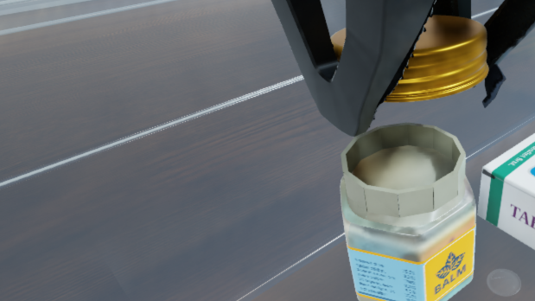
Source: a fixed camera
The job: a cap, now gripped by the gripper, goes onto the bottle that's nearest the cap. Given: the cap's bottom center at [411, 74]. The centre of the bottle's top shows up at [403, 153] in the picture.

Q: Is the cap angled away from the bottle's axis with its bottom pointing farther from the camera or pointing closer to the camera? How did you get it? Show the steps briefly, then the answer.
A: If it were straight, the cap would be seen about 66° from end-on
It's seen about 72° from end-on
Its back end leans 72 - 66 = 6° farther from the camera, so its bottom points closer to the camera
Answer: Closer
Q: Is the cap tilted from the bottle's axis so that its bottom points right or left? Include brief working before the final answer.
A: Bottom at [411, 74]
10 mm back along its center line: [407, 36]
If it were straight, that would be at [409, 37]
The difference has a component of 1.4 px left
At about 3.94 px/mm, that's 1.4 / 3.94 = 0.4 mm
Its back end leans asin(0.4 / 10) = 2° that way, so its bottom points right
Answer: Right
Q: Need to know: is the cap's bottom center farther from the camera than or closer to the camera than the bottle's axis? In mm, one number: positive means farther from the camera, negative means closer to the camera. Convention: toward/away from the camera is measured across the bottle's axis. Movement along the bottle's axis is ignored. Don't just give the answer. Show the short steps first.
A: Bottom at [411, 74], bottle at [403, 153]
Gap along the axis ≈ 21.3 mm
Pushed straight on, it lands at [415, 141]
Its miss has a component of 11.4 px farther from the camera
Scale that way ≈ 1.89 px/mm
Offset = 11.4 / 1.89 = 6.0 mm
Answer: 6.0
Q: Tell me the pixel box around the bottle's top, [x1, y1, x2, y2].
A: [341, 122, 464, 192]
